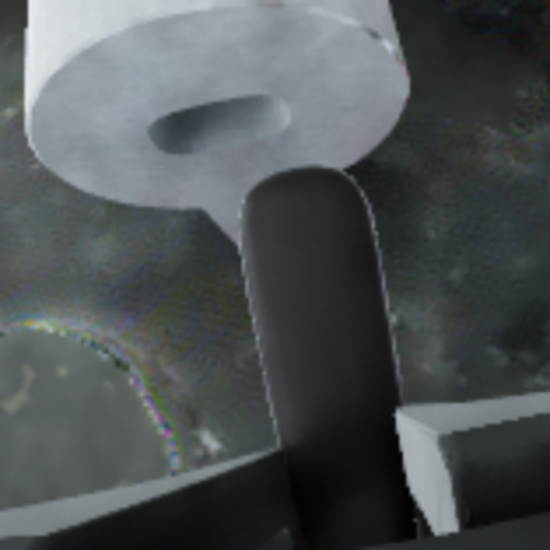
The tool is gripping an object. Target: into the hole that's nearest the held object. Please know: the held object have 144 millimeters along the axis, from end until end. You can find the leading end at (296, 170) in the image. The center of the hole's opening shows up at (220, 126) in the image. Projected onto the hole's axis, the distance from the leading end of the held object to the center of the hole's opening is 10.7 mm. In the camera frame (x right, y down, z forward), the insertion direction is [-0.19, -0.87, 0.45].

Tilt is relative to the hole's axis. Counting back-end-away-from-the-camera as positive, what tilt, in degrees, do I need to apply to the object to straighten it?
-13 degrees

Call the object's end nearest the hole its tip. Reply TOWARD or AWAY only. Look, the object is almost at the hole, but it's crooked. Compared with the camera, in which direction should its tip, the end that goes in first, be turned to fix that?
AWAY

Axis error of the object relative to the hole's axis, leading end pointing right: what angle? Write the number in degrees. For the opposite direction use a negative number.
0

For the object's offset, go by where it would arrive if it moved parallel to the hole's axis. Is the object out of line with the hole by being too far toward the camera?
Yes

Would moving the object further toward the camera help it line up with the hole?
No

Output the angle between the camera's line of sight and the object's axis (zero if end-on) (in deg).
76

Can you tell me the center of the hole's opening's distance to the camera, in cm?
12.7 cm

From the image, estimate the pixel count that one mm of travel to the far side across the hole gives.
3.3

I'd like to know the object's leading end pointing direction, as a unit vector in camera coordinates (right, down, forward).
[-0.18, -0.95, 0.24]

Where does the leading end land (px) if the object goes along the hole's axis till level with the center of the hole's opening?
(284, 106)

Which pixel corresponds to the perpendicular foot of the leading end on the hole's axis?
(228, 189)
